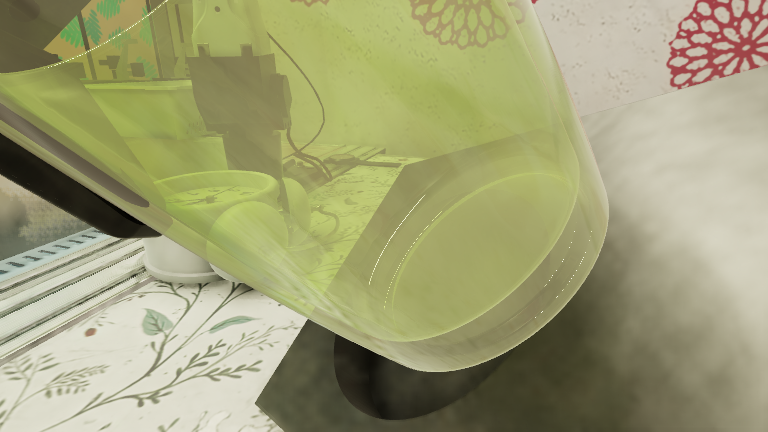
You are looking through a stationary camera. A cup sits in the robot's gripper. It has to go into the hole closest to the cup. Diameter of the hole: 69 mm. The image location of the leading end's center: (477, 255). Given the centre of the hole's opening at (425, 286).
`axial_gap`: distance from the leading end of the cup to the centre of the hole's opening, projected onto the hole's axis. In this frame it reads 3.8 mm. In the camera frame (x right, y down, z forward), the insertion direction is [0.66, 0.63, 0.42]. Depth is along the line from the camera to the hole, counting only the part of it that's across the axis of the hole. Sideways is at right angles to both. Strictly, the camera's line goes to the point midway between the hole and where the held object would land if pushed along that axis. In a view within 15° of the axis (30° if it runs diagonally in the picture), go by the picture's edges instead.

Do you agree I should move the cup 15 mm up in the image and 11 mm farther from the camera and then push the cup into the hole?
Not yet. That move goes the wrong way. Tilt the cup's rear end 4 degrees closer to the camera, pivoting on its leading end. Move the cup 15 mm down in the image and 11 mm farther from the camera. Then push it straight in.

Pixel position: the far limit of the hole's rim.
(387, 240)

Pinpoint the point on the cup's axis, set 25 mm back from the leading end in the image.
(410, 183)

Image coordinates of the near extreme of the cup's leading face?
(561, 318)

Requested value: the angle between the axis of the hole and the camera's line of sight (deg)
54

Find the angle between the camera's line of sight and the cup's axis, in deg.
57

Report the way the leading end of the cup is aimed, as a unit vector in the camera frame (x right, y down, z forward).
[0.67, 0.66, 0.35]

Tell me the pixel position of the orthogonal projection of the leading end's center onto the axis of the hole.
(417, 278)

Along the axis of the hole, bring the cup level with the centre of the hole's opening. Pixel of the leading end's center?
(486, 264)

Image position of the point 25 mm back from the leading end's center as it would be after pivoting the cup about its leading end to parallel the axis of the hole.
(412, 186)
